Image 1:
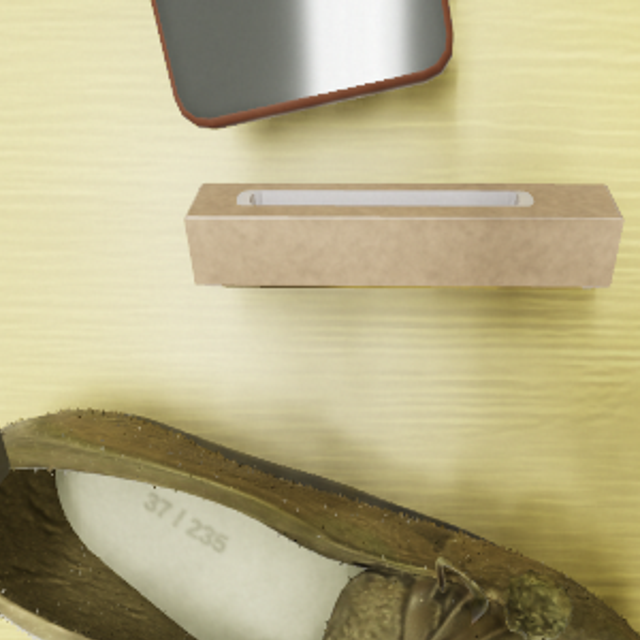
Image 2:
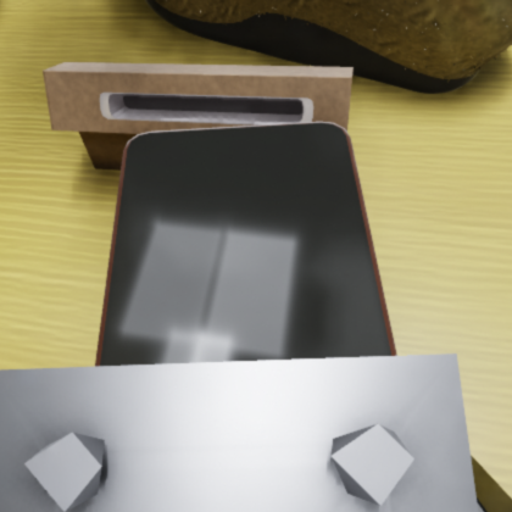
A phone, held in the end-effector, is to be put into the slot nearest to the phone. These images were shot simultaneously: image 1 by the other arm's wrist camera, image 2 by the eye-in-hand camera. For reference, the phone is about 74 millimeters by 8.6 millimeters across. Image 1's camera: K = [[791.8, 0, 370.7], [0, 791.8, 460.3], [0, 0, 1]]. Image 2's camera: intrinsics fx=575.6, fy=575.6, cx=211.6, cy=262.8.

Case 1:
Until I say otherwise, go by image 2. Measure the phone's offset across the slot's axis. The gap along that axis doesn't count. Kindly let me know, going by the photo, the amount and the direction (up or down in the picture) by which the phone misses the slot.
Down, 1.6 mm
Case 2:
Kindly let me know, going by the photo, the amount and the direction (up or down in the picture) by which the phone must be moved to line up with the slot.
Up, 1.6 mm
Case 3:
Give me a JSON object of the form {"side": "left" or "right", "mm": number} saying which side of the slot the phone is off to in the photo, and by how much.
{"side": "right", "mm": 17.1}
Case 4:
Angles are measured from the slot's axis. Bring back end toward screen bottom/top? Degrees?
Toward screen top, 25°
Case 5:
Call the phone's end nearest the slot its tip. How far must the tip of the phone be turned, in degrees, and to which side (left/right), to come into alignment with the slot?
12 degrees, right
